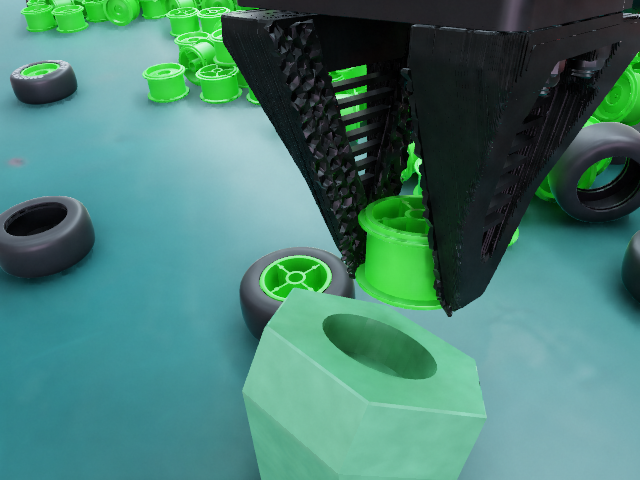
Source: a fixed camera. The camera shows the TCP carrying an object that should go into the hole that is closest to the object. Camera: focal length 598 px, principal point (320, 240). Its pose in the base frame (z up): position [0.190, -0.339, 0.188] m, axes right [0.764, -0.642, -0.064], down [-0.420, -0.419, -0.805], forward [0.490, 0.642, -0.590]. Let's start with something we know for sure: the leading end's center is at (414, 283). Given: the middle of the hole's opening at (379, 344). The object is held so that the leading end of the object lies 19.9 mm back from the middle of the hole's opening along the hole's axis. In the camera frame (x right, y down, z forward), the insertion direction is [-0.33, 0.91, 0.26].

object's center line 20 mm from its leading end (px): (420, 220)
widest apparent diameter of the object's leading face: 119 px
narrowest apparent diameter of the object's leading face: 55 px
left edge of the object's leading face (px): (357, 273)
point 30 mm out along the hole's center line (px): (418, 252)
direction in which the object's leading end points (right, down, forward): [-0.02, 0.91, 0.41]
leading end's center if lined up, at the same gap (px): (404, 283)
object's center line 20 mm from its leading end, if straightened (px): (440, 220)
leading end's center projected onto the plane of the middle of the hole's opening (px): (389, 342)
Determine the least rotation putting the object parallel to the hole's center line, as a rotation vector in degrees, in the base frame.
[5, 19, -3]
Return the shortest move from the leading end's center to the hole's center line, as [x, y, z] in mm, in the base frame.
[-4.4, -0.3, 2.6]
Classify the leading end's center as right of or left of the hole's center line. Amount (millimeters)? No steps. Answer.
right, 2.4 mm
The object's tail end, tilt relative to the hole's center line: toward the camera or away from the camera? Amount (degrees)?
toward, 13°
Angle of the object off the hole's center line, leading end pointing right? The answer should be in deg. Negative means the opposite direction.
15
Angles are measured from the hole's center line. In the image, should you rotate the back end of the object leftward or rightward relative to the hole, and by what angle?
Rightward, 15°
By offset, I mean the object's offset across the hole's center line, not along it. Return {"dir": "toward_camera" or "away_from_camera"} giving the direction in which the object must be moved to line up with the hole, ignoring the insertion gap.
{"dir": "toward_camera"}
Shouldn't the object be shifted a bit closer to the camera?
Yes
